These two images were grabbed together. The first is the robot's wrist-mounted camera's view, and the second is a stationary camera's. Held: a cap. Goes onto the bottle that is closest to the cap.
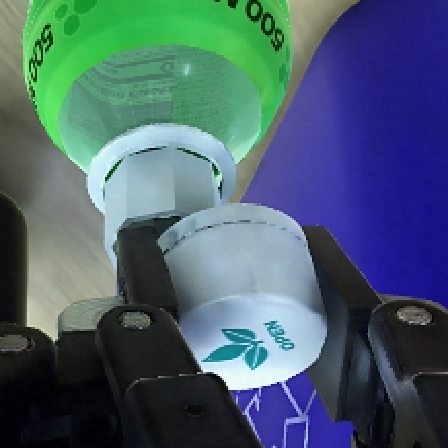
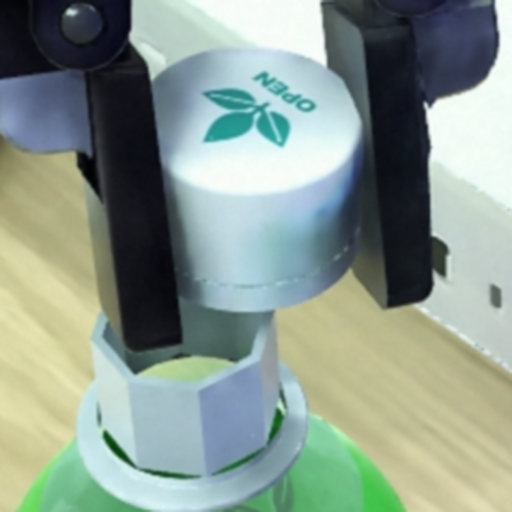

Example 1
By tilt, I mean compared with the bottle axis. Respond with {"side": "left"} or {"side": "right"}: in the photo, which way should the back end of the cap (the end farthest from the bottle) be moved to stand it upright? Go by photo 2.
{"side": "left"}
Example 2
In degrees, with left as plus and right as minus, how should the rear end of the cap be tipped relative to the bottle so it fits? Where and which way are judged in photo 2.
+3°
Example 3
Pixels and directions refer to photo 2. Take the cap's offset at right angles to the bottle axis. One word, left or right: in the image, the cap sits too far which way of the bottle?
right
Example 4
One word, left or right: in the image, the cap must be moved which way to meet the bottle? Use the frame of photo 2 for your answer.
left
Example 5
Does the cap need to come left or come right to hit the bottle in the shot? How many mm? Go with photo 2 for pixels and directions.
Left, 9.6 mm
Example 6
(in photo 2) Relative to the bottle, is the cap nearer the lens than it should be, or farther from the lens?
Farther
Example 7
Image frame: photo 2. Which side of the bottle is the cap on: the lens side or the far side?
the far side
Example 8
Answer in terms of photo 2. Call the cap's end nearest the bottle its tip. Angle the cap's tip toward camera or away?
away
